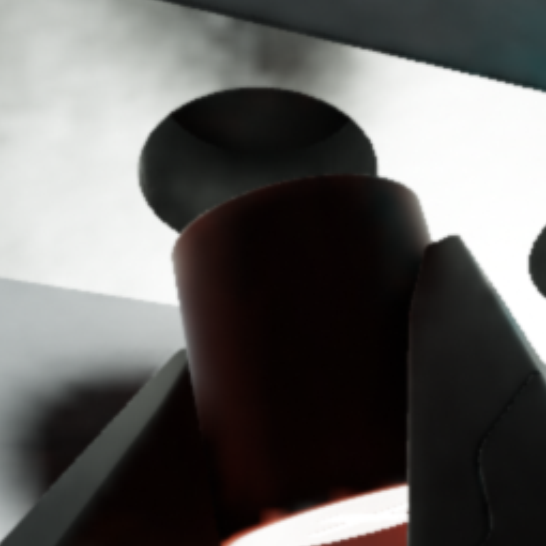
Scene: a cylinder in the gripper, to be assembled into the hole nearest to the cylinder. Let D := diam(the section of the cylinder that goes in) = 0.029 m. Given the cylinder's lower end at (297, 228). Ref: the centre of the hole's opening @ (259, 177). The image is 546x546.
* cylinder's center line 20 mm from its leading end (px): (335, 399)
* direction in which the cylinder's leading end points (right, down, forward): [-0.24, -0.85, 0.46]
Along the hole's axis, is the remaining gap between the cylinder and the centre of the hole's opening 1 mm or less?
no
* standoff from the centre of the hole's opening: 0.0112 m
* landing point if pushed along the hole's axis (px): (296, 160)
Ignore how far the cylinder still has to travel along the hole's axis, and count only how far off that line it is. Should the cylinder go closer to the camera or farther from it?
Farther
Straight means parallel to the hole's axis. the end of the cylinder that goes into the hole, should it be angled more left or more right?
right
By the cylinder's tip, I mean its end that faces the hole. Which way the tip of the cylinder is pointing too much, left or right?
It points too much to the left.
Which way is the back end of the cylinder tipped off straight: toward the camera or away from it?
The back end is tipped away from the camera.
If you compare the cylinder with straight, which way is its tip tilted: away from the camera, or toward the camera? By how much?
Toward the camera, 19 degrees
